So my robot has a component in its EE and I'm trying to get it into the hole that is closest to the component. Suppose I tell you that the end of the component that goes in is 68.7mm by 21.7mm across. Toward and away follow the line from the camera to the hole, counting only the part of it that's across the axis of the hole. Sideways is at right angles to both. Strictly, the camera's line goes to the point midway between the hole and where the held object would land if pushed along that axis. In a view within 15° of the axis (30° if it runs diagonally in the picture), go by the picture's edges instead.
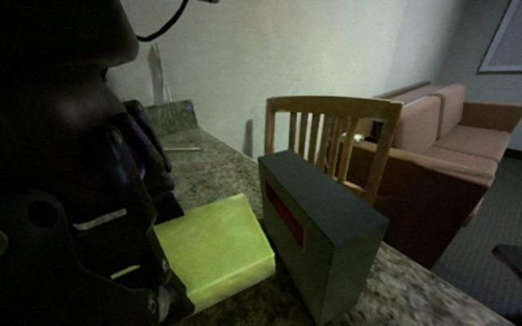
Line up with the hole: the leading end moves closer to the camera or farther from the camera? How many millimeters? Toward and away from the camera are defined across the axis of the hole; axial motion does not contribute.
Unclear from this view: somewhere between 3.0 mm closer and 9.0 mm farther. A closer look or another angle would help.
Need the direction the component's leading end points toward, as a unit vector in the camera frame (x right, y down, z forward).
[0.92, -0.25, 0.29]
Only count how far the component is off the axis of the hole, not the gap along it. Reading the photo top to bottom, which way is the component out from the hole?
Toward the bottom
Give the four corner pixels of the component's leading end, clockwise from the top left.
[243, 191], [276, 253], [277, 273], [246, 208]
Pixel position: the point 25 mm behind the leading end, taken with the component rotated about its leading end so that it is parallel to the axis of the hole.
[227, 237]
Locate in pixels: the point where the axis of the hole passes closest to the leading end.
[253, 218]
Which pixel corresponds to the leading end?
[257, 226]
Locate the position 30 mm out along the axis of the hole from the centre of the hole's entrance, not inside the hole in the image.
[249, 219]
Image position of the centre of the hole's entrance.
[280, 208]
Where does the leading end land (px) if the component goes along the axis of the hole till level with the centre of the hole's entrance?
[285, 215]
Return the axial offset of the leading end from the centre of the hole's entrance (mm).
25.7
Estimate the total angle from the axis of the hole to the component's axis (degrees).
1
